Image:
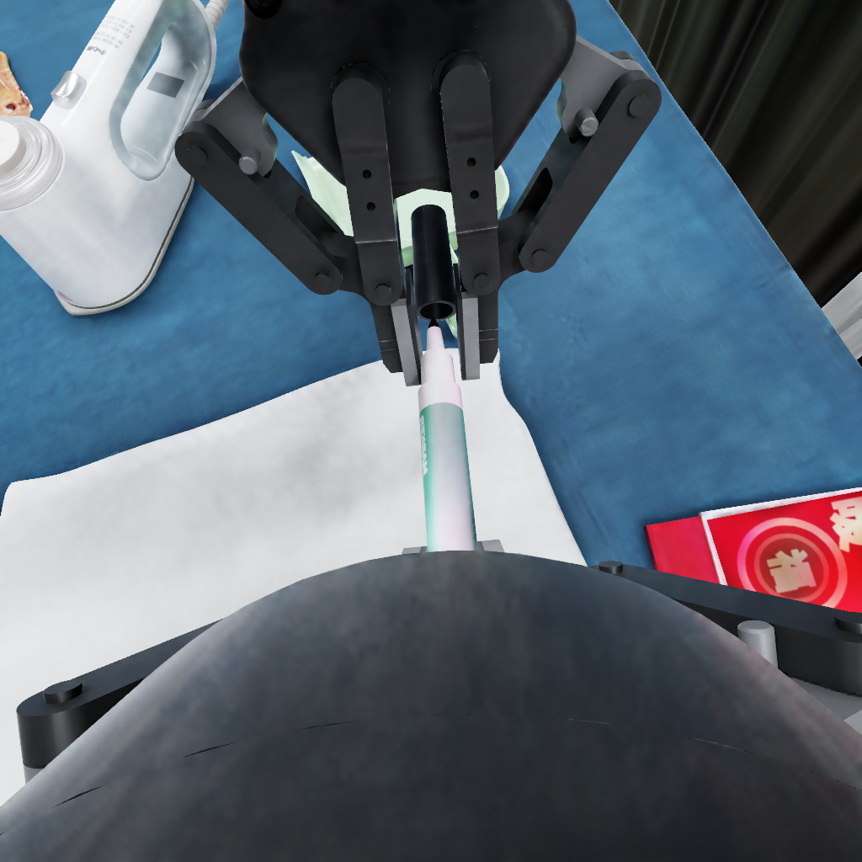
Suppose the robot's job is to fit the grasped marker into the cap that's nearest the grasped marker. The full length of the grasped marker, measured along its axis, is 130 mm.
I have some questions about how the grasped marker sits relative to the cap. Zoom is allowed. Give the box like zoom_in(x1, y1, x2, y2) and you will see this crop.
zoom_in(370, 290, 500, 420)
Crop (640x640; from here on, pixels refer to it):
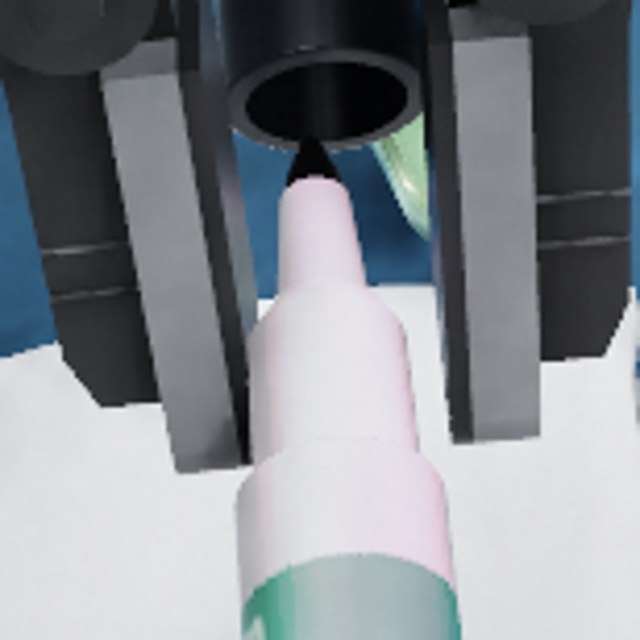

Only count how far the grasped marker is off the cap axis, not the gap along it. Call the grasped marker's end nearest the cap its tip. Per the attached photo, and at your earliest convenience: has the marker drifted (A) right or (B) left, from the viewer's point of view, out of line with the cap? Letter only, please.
B

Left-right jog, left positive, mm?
-2 mm

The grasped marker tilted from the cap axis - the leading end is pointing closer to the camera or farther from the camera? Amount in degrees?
15° farther

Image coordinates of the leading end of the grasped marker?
x=309, y=142

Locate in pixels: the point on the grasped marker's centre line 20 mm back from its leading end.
x=327, y=345

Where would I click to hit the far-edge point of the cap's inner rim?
x=329, y=142

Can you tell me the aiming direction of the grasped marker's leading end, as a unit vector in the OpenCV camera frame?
[-0.06, -0.83, 0.55]

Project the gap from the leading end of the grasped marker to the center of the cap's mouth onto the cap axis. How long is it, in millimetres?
3 mm

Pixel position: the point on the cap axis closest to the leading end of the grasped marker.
x=329, y=138

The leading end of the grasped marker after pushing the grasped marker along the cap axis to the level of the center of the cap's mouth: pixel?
x=307, y=107

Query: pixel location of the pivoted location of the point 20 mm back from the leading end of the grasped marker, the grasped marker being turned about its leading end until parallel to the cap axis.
x=330, y=384

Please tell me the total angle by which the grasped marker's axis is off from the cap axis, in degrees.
15

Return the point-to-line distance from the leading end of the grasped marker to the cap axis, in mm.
2
